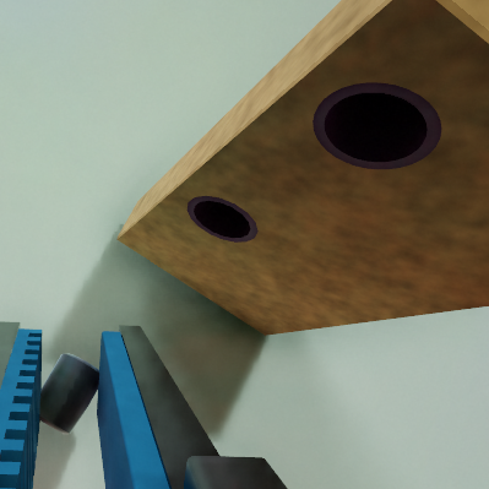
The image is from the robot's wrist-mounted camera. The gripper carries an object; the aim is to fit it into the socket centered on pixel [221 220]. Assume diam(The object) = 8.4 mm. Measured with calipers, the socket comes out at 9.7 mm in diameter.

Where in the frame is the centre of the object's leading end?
(84, 363)
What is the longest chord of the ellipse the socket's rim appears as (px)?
60
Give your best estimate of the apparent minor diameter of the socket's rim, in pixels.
30
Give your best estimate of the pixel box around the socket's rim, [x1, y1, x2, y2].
[193, 201, 250, 237]
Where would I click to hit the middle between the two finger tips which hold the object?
(67, 372)
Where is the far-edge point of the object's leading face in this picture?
(83, 366)
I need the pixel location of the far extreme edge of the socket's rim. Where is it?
(213, 232)
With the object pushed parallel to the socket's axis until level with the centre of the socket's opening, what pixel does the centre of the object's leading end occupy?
(164, 219)
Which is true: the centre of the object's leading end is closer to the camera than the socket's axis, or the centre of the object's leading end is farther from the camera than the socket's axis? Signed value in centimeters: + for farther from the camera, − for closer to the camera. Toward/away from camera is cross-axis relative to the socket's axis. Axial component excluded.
0.89
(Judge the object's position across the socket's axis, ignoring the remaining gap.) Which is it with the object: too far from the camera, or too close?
Too far from the camera, 8.9 mm.
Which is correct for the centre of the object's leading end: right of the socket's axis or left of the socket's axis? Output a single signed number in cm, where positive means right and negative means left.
-0.86
